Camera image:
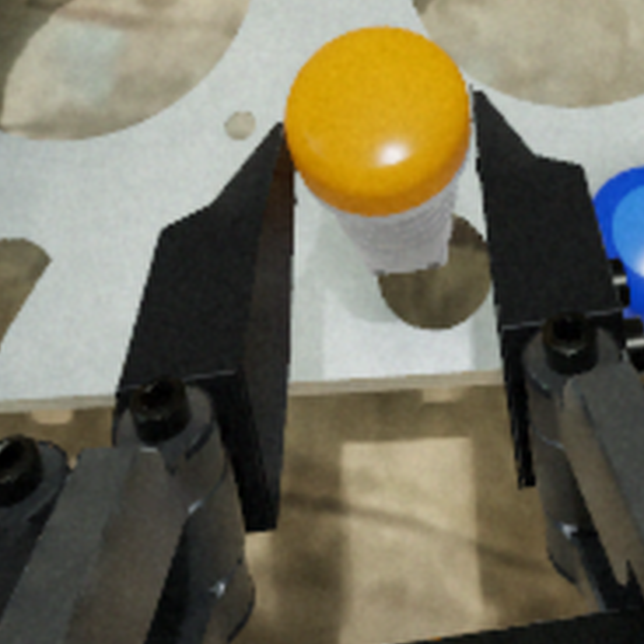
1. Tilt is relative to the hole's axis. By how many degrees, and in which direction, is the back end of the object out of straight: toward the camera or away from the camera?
4.9°, away from the camera
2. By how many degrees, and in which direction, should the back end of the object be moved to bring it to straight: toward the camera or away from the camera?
4.9°, toward the camera
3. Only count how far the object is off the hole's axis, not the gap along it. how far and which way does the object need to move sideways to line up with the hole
4 mm right
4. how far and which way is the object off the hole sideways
4 mm left
